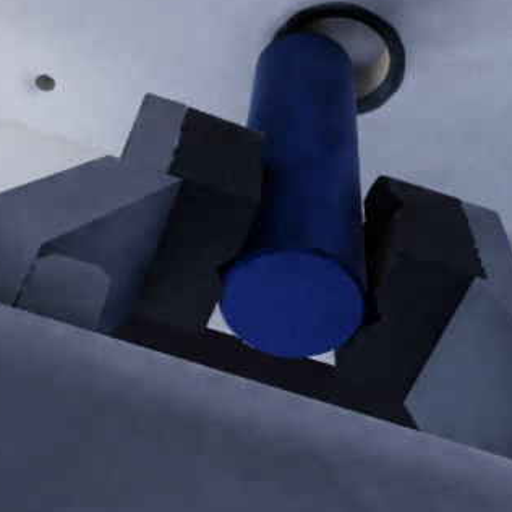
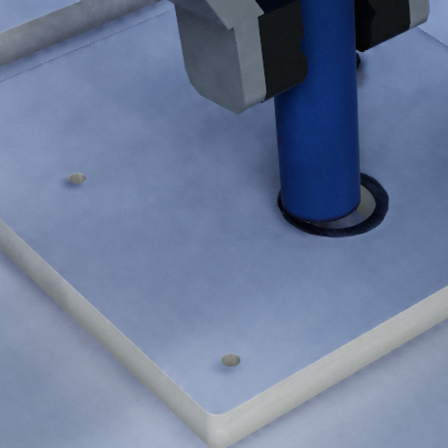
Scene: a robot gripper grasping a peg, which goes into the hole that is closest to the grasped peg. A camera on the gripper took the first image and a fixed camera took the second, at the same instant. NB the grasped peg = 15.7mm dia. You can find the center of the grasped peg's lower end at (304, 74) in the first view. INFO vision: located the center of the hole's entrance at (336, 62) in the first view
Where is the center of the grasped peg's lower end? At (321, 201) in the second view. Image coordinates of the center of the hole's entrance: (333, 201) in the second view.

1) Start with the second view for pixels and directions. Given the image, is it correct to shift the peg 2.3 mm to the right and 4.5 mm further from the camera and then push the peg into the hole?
Not yet. Swing the peg's tail end 4 degrees to the right and 3 degrees nearer to the camera, pivoting on its leading end. Then make that move, and guide it straight in.
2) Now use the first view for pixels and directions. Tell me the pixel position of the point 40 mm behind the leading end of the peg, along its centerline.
(295, 246)
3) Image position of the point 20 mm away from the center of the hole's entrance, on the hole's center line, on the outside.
(335, 141)
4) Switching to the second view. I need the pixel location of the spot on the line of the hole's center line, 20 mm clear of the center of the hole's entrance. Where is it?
(335, 119)
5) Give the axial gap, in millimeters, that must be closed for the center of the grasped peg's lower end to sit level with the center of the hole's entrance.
3.5 mm
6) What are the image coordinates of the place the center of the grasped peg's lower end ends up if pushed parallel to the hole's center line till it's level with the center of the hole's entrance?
(320, 215)
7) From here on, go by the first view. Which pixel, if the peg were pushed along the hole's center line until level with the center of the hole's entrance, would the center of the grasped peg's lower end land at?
(305, 62)
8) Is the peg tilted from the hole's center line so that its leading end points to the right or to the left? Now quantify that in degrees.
Left, 1 degree
